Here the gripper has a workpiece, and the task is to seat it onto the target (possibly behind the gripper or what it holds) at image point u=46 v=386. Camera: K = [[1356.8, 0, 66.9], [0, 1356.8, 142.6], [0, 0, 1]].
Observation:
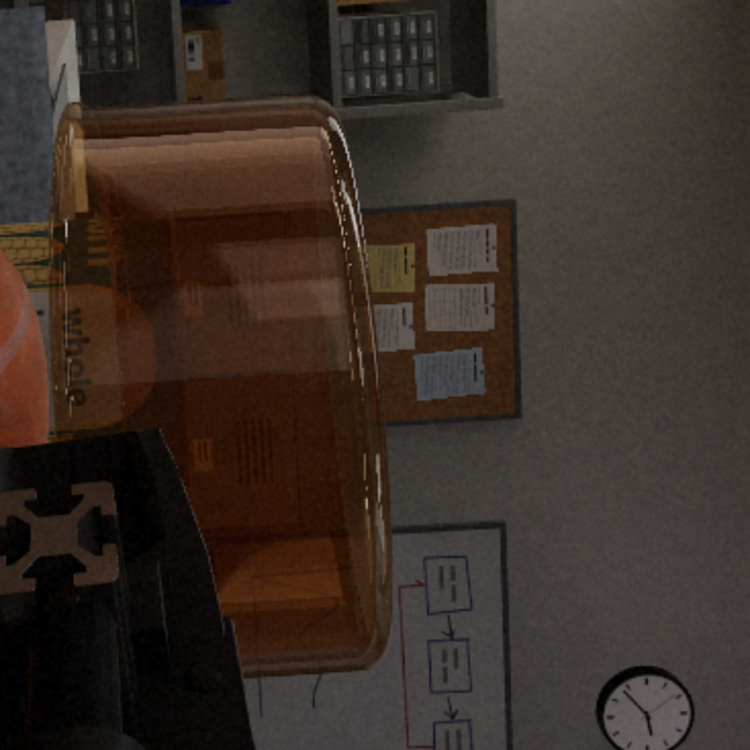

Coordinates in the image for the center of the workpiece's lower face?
[93, 386]

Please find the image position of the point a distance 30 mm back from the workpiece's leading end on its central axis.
[297, 374]

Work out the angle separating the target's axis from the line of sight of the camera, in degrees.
86°

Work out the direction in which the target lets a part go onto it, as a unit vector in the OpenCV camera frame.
[-1.00, 0.07, 0.04]

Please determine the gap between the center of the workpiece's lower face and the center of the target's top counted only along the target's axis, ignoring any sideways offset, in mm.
6.7 mm

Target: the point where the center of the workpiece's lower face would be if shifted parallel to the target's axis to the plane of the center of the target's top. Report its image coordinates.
[47, 389]

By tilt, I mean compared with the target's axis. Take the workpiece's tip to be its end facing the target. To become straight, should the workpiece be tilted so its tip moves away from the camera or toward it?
It should be tilted so its tip moves toward the camera.

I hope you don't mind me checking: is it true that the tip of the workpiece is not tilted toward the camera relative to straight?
Yes

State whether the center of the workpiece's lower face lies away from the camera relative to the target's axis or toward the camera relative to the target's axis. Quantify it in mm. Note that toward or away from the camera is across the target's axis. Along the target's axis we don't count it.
Can't tell exactly from this view: somewhere between 4.0 mm toward and 16.0 mm away. A closer look or another angle would help.
